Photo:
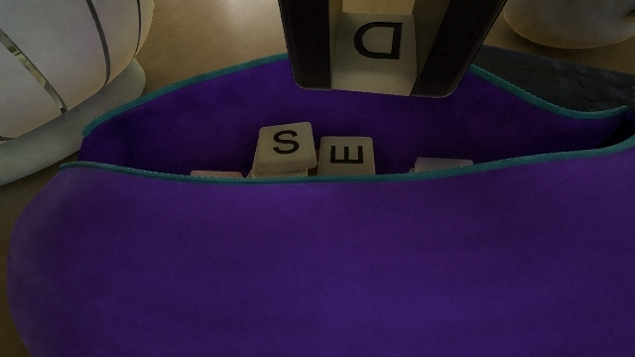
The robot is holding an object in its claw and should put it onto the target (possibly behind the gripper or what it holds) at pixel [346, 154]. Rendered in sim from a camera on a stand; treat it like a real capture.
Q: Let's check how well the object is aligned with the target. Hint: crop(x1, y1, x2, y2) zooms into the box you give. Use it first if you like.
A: crop(250, 0, 500, 250)
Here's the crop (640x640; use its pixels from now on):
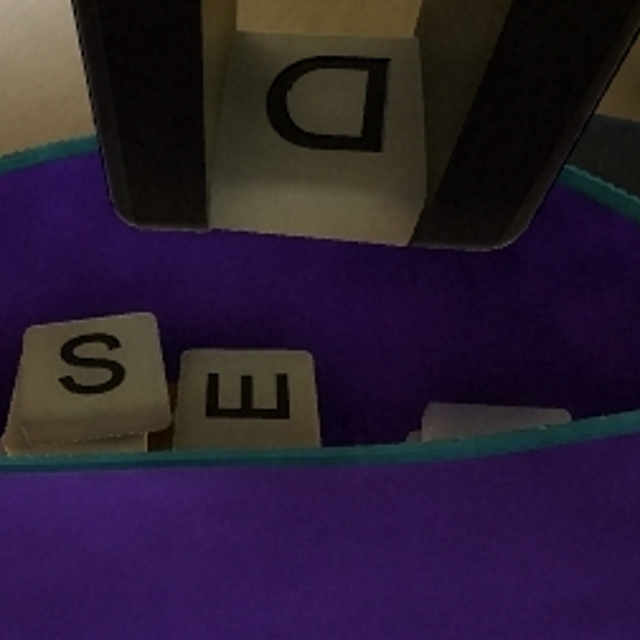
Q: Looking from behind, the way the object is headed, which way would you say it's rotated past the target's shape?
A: Clockwise.
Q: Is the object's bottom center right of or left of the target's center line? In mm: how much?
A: Right, 4 mm
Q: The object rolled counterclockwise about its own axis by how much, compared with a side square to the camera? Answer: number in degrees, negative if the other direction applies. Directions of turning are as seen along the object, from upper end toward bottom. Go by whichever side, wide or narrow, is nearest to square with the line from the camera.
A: -0.1
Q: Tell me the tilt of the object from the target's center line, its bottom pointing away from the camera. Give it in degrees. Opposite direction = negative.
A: 10.3
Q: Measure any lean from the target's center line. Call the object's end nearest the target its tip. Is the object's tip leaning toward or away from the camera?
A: It's leaning away from the camera.
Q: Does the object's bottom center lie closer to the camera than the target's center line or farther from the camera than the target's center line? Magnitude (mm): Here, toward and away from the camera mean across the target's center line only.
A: Closer, 3 mm
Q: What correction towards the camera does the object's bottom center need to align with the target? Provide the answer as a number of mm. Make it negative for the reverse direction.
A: -3
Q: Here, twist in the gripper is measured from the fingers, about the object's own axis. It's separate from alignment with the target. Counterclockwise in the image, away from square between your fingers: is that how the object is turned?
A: No
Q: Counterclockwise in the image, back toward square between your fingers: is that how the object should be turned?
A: Yes
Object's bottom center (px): [315, 157]
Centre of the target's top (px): [246, 395]
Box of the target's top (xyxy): [171, 345, 324, 454]
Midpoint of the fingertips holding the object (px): [316, 158]
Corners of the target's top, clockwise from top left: [180, 345], [313, 346], [324, 454], [171, 451]
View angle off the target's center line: 41.7 degrees
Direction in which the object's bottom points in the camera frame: [0.08, 0.43, 0.90]
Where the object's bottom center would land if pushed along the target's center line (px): [278, 417]
